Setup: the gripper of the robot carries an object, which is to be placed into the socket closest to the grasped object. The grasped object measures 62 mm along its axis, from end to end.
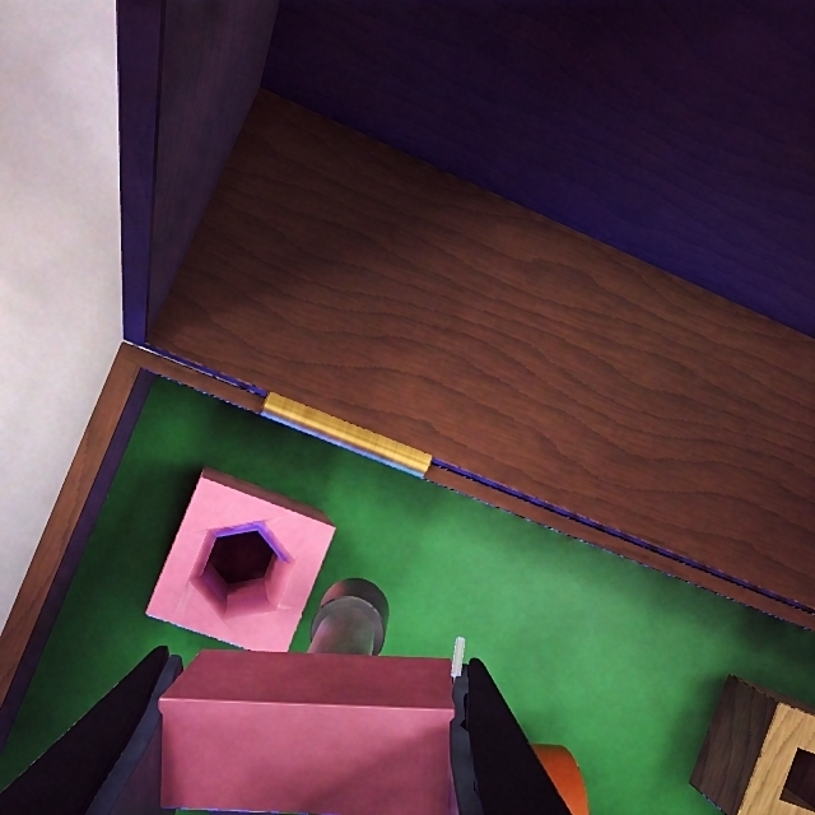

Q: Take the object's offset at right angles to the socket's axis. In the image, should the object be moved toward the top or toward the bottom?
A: Top
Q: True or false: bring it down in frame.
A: False
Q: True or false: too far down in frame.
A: True
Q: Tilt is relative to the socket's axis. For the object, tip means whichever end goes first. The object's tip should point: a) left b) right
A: a
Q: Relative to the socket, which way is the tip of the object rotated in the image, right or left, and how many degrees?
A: Right, 12 degrees
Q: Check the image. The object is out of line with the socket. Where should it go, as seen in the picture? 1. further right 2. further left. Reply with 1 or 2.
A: 2
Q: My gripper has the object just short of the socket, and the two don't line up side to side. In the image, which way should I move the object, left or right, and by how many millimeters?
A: Left, 18.0 mm
